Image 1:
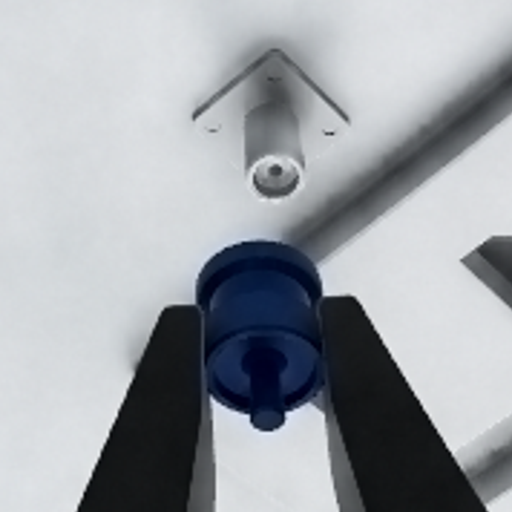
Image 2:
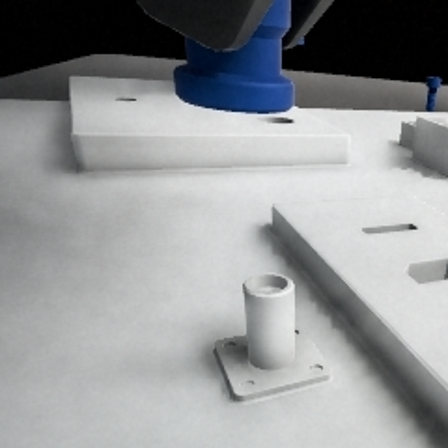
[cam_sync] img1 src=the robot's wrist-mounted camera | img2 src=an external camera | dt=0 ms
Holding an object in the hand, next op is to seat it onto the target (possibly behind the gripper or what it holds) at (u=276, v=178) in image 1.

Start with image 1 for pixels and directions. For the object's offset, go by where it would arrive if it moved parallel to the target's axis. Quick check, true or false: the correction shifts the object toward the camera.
False
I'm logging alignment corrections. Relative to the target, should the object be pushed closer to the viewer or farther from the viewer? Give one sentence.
It should be pushed farther from the viewer.
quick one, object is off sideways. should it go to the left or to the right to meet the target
to the right
